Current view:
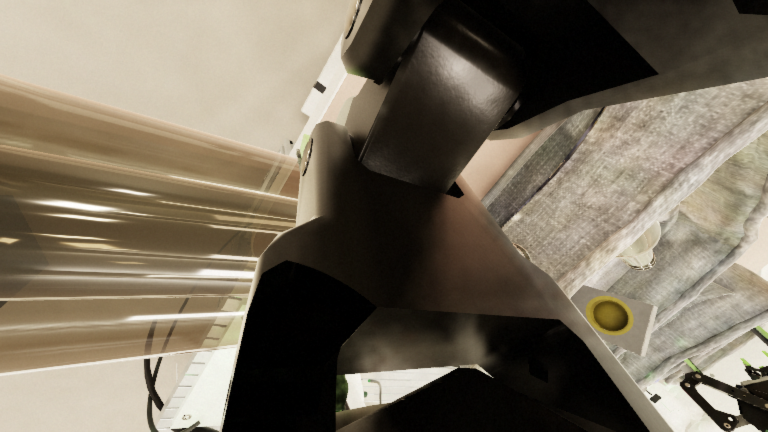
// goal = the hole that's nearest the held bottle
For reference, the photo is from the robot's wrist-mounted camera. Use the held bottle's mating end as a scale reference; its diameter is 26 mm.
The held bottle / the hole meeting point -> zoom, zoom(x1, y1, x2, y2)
zoom(480, 150, 710, 380)
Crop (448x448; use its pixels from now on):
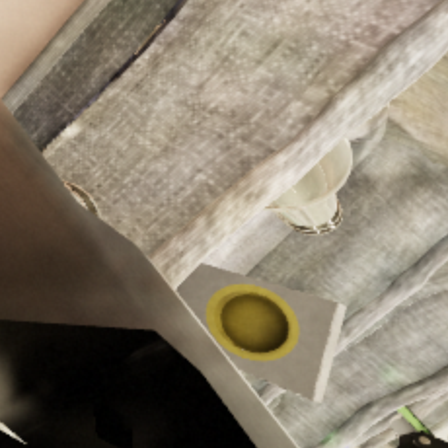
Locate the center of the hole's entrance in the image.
(249, 321)
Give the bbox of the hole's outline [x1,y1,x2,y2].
[213, 291, 289, 353]
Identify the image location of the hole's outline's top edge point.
(236, 291)
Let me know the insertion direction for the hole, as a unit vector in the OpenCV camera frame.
[0.78, 0.32, 0.53]
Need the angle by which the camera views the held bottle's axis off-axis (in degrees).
28 degrees
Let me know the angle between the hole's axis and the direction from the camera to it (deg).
14 degrees
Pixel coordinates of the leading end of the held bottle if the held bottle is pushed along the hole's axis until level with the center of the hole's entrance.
(255, 307)
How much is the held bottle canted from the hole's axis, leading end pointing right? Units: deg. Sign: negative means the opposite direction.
4
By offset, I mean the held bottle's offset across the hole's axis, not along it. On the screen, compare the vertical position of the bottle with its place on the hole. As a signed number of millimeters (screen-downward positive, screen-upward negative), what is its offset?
-6 mm
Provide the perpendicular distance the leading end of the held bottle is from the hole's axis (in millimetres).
7 mm
